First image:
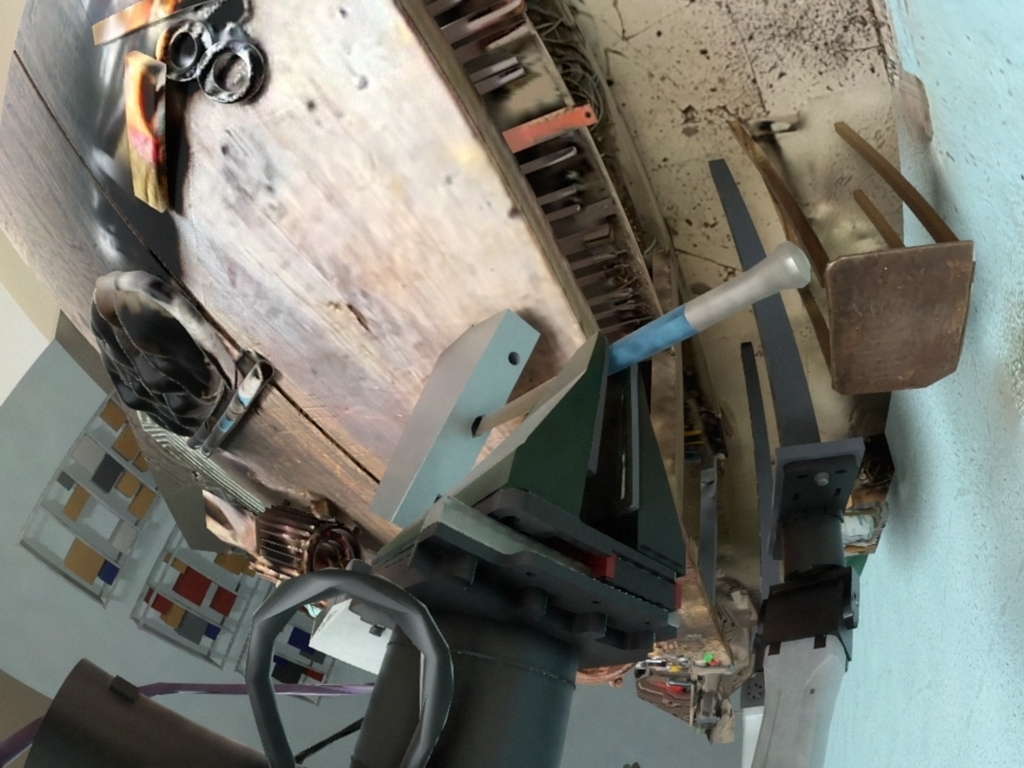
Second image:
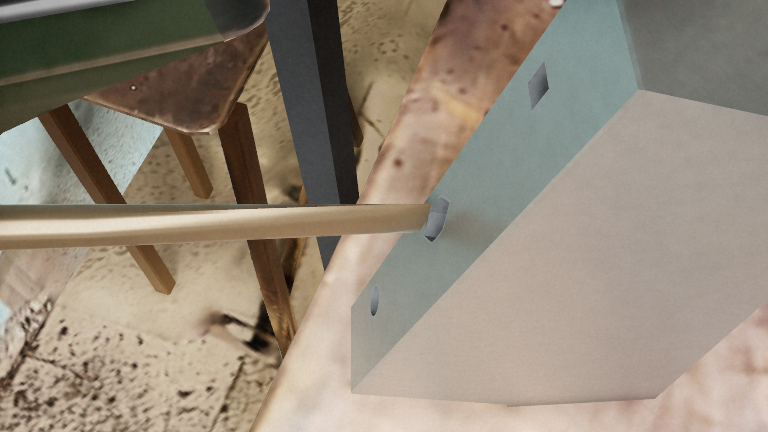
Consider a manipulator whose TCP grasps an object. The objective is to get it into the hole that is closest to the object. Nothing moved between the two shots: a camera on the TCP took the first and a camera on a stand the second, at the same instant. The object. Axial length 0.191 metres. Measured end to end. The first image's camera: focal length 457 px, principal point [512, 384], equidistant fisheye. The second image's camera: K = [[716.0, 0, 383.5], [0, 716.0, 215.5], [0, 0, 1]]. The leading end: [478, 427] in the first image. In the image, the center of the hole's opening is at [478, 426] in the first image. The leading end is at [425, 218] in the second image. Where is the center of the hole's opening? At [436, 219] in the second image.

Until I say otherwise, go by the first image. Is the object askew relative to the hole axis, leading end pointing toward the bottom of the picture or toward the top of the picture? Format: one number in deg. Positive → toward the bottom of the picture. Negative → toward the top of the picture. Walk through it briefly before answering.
Leading end at [478, 427]
50 mm back along its center line: [525, 403]
If it were straight, that would be at [527, 422]
The difference has a component of 18.4 px toward the top of the picture
At about 2.14 px/mm, that's 18.4 / 2.14 = 8.6 mm
Its tail end leans asin(8.6 / 50) = 10° that way, so its leading end points toward the bottom of the picture
So: 10
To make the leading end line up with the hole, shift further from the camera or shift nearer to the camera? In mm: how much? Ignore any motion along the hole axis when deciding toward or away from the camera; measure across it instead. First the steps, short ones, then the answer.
The first image: leading end at [478, 427], hole at [478, 426]
The second image: leading end at [425, 218], hole at [436, 219]
Let g be the gap along the axis, d the offset away from the first image's camera, and s the offset downward in the first image
s ≈ 0.7 mm
In the first image it looks -0.1 mm out along the axis: 0.46 g + 0.89 d = -0.1
In the second image it looks 2.4 mm out along the axis: 0.94 g + 0.31 d - 0.13 s = 2.4
Solving: g = 3.2 mm, d = -1.8 mm
So: 1.8 mm further
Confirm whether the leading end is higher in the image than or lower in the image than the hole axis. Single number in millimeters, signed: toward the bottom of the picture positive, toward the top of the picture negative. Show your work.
Leading end at [478, 427], hole at [478, 426]
Gap along the axis ≈ 3.2 mm
Pushed straight in, it lands at [476, 427]
Its miss has a component of 1.2 px toward the bottom of the picture
Scale that way ≈ 1.76 px/mm
Offset = 1.2 / 1.76 = 0.7 mm
So: 0.7
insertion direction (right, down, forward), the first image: [-0.52, 0.13, 0.84]
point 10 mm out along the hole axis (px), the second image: [394, 213]
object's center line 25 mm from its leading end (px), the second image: [312, 220]
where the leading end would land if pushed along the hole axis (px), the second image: [439, 220]
